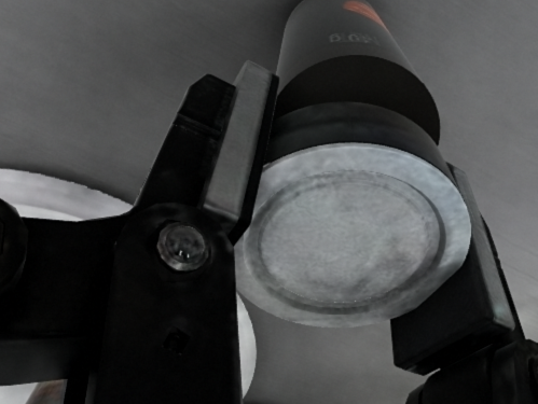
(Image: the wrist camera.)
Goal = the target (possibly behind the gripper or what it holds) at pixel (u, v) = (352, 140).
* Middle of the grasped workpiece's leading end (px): (337, 199)
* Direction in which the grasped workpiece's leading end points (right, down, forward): [-0.01, -0.55, 0.84]
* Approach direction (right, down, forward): [0.00, -0.47, 0.88]
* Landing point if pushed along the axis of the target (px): (331, 141)
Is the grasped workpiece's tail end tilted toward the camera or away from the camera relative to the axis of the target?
Away
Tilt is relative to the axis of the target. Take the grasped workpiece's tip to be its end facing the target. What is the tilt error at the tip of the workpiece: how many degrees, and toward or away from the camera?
5° toward the camera
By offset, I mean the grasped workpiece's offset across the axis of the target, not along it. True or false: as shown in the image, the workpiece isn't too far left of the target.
False
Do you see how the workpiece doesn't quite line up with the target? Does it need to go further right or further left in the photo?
It needs to go further right.
